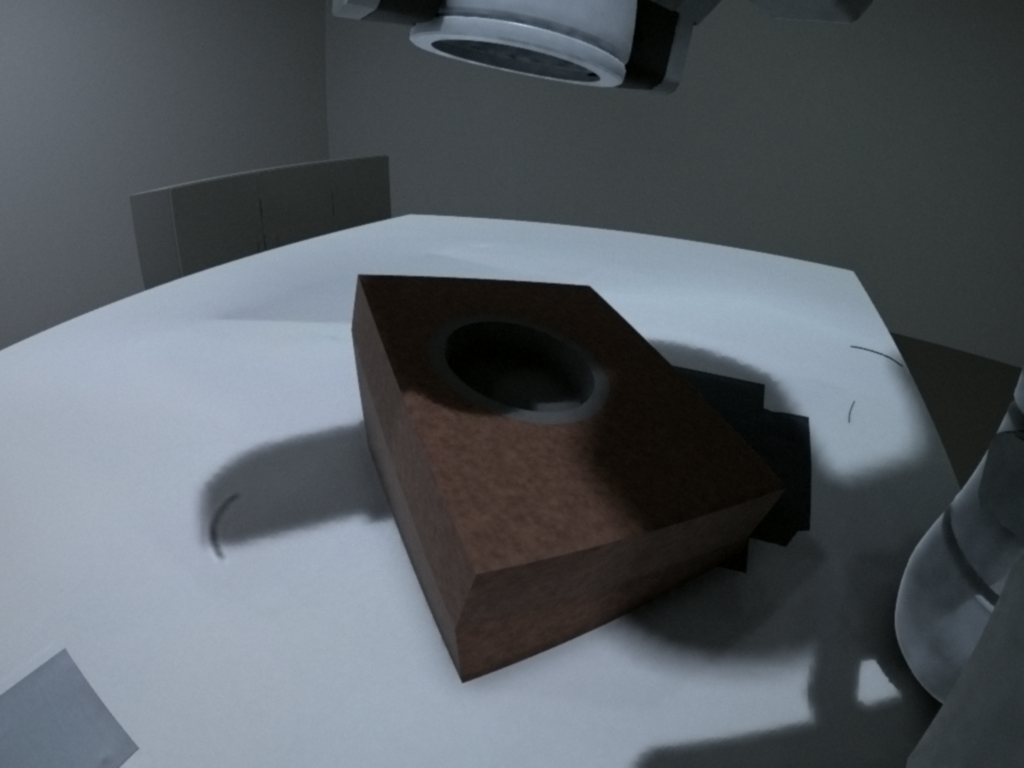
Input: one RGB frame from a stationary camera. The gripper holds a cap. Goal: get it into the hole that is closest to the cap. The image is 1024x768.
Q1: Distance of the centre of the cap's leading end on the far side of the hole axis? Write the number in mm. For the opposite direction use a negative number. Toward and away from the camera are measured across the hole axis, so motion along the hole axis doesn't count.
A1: -28.2
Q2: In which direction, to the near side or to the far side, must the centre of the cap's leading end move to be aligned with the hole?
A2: far side
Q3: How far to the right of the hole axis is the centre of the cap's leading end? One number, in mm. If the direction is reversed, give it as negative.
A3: -20.1
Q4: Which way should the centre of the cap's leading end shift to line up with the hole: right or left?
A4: right
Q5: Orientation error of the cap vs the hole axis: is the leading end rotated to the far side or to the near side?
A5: near side
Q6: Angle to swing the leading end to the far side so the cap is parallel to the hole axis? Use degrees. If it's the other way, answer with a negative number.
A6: 7
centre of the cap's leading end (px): (515, 60)
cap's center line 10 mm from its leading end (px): (527, 12)
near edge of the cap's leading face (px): (507, 40)
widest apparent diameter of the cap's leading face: 218 px
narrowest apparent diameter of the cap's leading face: 30 px
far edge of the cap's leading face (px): (521, 74)
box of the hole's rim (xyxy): [444, 321, 594, 411]
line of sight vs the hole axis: 59°
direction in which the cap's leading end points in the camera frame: [-0.21, 0.87, 0.45]
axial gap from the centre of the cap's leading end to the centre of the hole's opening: 79.7 mm
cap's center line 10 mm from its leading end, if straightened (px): (529, 12)
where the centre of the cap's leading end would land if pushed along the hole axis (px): (433, 398)
